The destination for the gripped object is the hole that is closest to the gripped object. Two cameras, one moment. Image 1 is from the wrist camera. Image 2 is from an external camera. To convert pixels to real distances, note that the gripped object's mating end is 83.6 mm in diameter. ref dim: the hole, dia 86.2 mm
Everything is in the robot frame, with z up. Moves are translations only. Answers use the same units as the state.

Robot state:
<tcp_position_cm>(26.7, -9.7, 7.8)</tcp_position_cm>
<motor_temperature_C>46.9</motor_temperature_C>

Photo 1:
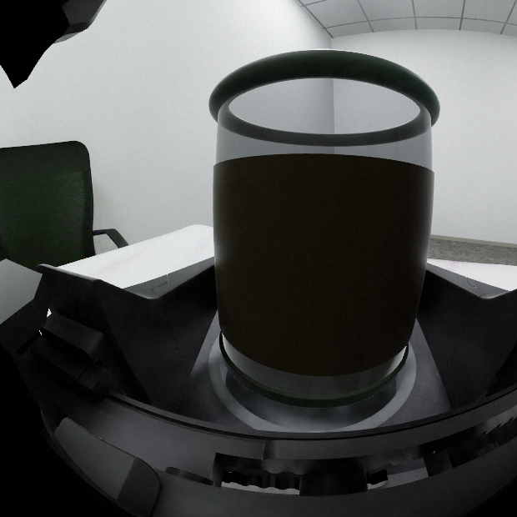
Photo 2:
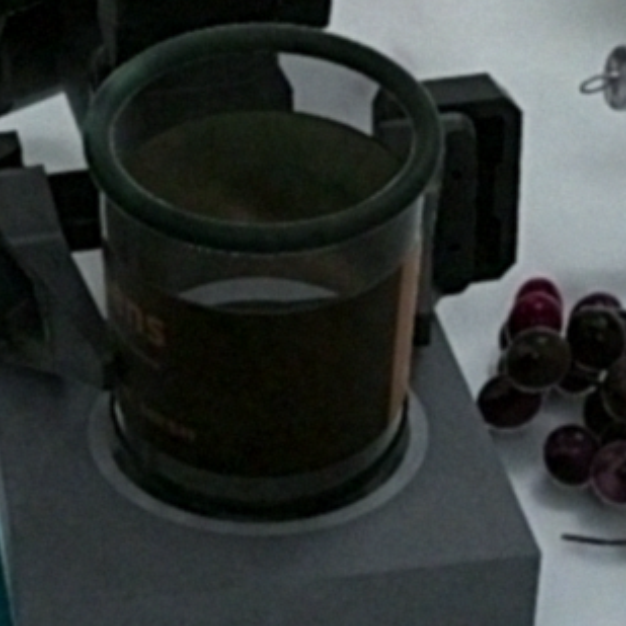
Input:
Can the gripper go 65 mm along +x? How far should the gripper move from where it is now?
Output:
(6.5, 0.0, 0.0)
